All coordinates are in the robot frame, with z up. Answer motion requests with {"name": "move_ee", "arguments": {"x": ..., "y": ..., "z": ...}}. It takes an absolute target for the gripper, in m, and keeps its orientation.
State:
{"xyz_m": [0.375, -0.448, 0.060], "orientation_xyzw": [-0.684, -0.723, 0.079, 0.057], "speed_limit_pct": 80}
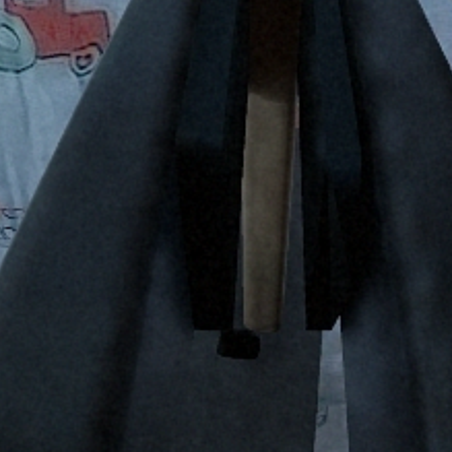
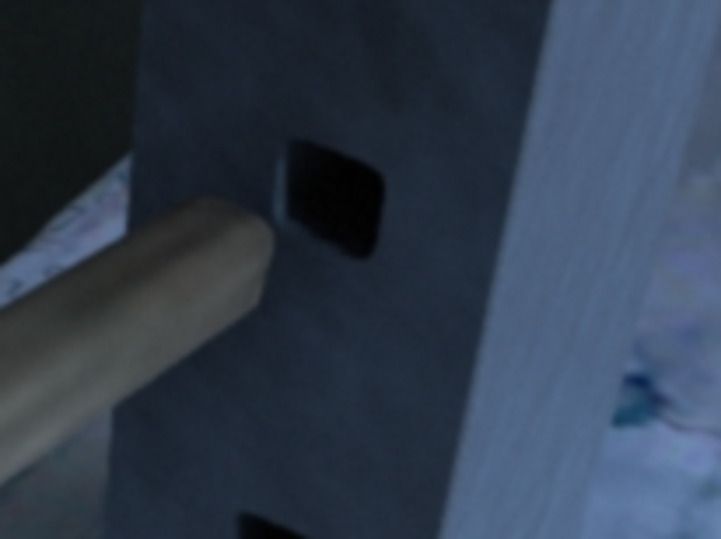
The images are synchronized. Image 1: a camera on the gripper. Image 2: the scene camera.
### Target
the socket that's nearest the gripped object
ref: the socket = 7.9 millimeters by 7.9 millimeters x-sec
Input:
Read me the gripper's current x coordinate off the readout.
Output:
0.375 m
